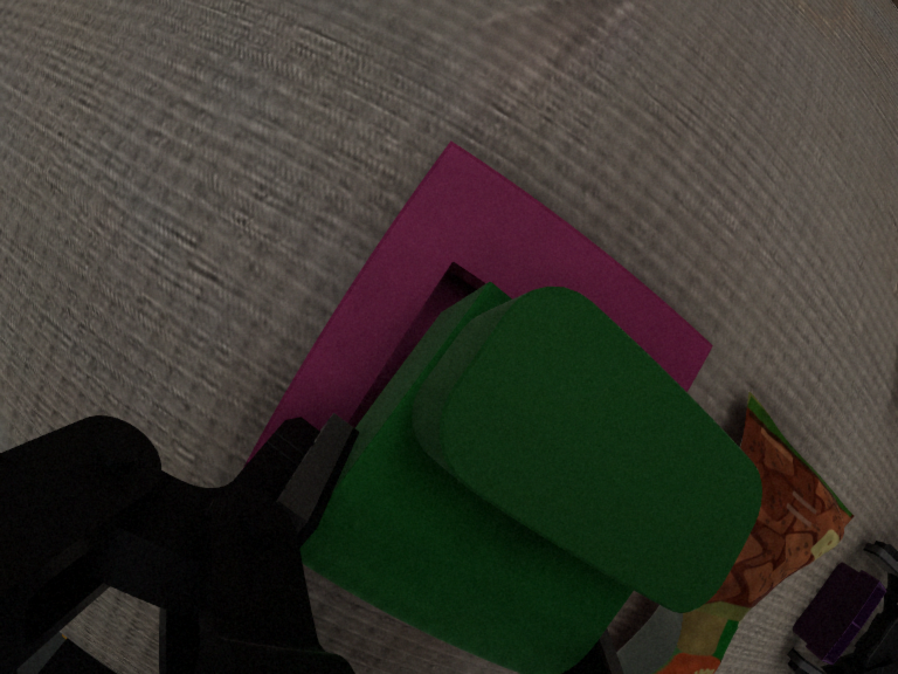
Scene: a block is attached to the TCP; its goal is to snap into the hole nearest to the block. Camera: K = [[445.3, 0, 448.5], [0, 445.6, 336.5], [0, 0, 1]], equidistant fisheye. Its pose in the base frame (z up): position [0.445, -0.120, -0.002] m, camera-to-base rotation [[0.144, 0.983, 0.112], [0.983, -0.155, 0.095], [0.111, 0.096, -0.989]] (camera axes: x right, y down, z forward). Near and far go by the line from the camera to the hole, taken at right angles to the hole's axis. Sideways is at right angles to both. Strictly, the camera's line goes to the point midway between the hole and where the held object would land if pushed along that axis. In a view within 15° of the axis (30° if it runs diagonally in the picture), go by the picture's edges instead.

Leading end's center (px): (467, 485)
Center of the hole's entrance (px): (486, 426)
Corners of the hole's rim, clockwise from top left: (453, 260), (633, 387), (510, 560), (323, 461)
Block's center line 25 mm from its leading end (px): (502, 512)
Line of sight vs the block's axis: 21 degrees
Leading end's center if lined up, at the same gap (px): (495, 441)
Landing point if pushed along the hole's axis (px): (460, 466)
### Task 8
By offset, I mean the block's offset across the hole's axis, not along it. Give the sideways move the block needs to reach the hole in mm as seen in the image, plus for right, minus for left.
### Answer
+11 mm
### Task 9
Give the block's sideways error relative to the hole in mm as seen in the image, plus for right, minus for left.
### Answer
-11 mm
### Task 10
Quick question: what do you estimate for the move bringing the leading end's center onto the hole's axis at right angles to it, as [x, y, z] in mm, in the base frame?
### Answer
[-10.3, 8.5, 0.0]
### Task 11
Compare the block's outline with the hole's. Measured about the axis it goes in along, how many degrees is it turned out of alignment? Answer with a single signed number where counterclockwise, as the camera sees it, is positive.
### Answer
-5 degrees
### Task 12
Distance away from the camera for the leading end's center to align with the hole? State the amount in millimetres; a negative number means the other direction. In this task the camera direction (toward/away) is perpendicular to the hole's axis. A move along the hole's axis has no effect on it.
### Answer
-7
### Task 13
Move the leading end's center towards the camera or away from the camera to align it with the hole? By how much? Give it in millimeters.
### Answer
7 mm towards
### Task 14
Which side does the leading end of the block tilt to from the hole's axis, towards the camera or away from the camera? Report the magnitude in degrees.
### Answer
7 degrees away
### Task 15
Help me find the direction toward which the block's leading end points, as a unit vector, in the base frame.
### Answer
[0.16, -0.15, -0.97]
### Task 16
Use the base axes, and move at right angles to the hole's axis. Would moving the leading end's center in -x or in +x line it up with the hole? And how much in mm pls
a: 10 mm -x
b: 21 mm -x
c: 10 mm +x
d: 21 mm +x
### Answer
a
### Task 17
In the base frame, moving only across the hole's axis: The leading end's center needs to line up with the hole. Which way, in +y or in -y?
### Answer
+y
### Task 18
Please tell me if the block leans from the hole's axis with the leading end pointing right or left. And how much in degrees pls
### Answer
11 degrees left
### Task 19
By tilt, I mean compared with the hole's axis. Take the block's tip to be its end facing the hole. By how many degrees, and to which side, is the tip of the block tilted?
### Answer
11° to the left
